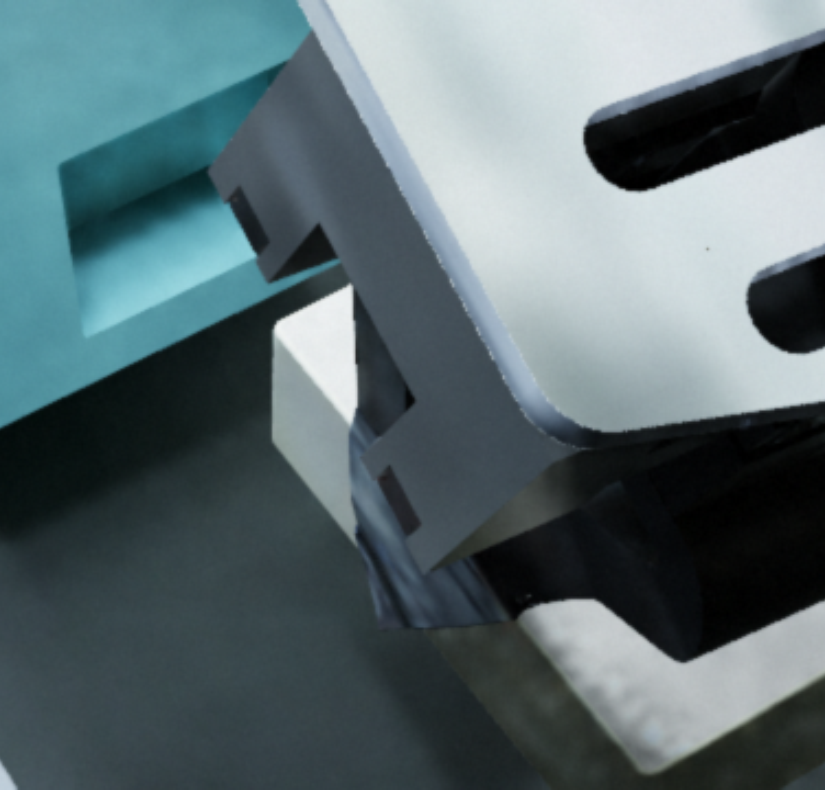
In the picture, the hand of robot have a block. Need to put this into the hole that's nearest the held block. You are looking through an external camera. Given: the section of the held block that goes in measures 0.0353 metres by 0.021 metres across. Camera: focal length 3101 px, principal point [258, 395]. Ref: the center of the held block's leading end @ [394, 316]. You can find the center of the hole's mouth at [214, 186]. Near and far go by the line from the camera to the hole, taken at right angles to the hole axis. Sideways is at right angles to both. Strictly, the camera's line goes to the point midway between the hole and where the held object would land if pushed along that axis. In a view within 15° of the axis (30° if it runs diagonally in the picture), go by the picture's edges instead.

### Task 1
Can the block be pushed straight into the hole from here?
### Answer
No. Swing the block's tail end 7° toward the top of the picture and 10° toward the viewer, pivoting on its leading end. Shift the block 2.3 mm toward the bottom of the picture. Then slide it straight in.

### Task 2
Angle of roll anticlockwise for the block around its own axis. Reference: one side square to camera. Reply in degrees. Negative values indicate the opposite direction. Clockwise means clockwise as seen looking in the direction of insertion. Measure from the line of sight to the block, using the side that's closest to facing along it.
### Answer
-27

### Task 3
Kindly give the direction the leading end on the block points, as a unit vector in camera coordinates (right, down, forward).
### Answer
[-0.54, -0.66, 0.51]

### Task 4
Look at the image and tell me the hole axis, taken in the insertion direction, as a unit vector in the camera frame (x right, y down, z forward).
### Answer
[-0.55, -0.51, 0.66]

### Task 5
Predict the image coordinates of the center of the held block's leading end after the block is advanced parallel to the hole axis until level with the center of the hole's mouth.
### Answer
[233, 178]

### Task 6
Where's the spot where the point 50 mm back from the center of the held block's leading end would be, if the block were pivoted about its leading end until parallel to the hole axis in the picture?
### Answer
[672, 555]

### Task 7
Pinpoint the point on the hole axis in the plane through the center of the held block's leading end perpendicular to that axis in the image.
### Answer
[374, 325]
